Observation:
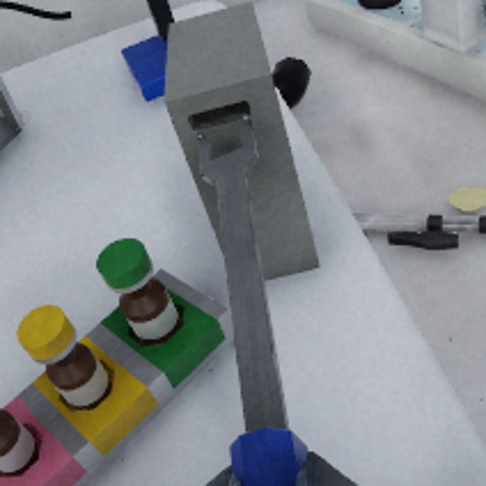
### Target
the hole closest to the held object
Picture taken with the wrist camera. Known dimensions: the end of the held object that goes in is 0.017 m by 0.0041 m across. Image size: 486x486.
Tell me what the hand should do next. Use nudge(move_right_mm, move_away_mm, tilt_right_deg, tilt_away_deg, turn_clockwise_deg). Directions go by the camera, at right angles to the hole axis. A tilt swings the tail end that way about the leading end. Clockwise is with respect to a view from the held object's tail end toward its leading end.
nudge(-0.7, -2.2, -1, -5, 9)
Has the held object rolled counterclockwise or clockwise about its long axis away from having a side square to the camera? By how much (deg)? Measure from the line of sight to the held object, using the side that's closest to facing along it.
Counterclockwise, 18 deg
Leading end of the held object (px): [223, 125]
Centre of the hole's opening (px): [219, 116]
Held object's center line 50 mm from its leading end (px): [241, 254]
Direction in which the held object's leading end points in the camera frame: [-0.11, -0.65, 0.75]
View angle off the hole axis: 31 deg
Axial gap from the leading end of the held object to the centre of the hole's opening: 2.0 mm
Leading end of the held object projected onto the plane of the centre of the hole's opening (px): [222, 122]
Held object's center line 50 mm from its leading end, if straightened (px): [235, 241]
